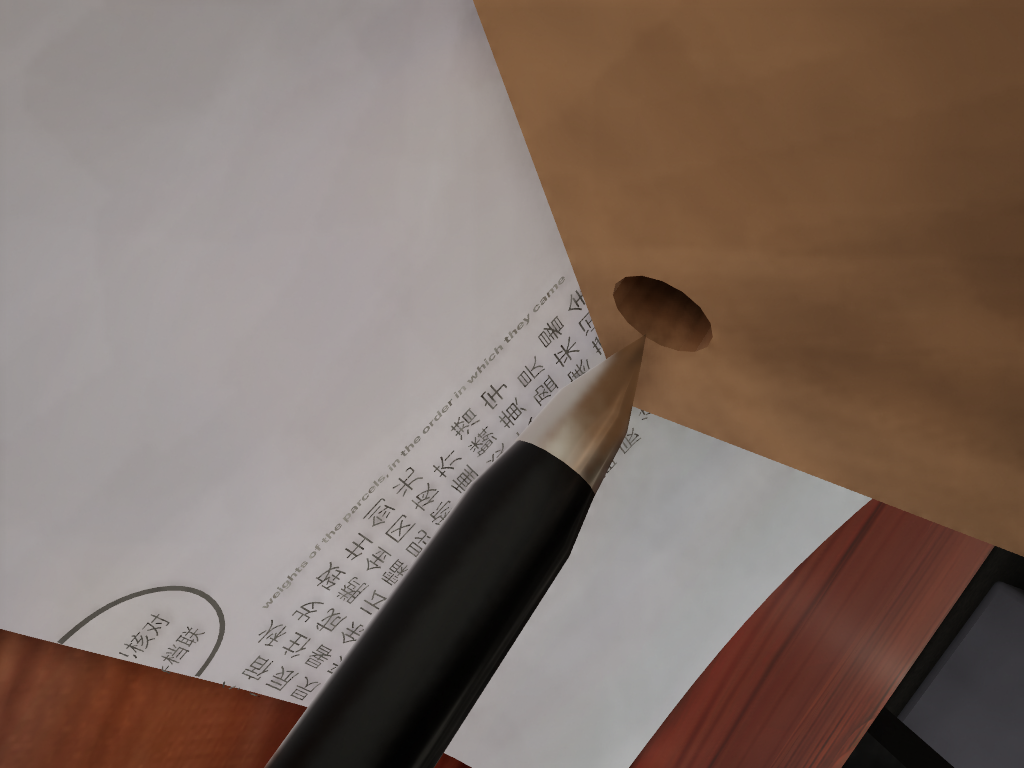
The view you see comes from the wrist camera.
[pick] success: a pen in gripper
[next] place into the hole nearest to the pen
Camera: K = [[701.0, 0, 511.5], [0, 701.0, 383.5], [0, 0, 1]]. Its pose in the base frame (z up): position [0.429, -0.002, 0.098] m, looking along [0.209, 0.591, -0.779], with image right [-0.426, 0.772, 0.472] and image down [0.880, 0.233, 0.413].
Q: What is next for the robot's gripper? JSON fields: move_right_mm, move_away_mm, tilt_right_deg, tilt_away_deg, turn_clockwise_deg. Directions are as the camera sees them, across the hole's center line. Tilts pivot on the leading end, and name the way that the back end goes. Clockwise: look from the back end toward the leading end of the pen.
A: {"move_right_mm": 0.2, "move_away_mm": -0.4, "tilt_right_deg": 1, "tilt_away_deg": -2, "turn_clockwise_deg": 0}

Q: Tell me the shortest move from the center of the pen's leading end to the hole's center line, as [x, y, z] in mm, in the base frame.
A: [-0.2, -0.1, 0.4]

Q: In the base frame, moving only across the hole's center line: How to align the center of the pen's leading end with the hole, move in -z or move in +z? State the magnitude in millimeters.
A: 0.4 mm +z

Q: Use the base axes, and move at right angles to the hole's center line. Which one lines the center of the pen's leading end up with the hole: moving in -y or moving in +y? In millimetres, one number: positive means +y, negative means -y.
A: -0.1

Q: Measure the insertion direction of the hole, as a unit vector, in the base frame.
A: [-0.84, 0.45, -0.31]

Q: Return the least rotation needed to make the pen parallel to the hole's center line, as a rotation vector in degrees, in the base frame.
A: [0, -2, -1]

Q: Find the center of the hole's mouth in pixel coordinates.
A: (661, 315)

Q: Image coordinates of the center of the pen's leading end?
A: (646, 333)

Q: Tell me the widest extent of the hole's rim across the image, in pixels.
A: 110

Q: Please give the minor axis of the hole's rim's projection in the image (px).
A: 57

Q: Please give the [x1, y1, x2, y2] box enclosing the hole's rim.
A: [612, 276, 712, 351]

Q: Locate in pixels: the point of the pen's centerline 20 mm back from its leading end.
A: (519, 520)

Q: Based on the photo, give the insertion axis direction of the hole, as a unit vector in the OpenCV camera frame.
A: [0.55, -0.76, 0.33]

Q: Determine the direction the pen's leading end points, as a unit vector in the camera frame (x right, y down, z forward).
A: [0.57, -0.77, 0.30]

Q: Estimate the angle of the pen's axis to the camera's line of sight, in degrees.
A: 63

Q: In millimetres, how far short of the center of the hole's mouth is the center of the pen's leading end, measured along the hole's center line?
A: 2.2 mm

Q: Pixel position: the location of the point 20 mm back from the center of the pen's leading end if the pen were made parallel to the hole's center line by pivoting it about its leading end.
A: (522, 520)

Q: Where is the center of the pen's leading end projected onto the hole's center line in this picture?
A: (649, 333)

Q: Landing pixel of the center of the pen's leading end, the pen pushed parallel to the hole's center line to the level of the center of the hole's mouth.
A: (658, 315)
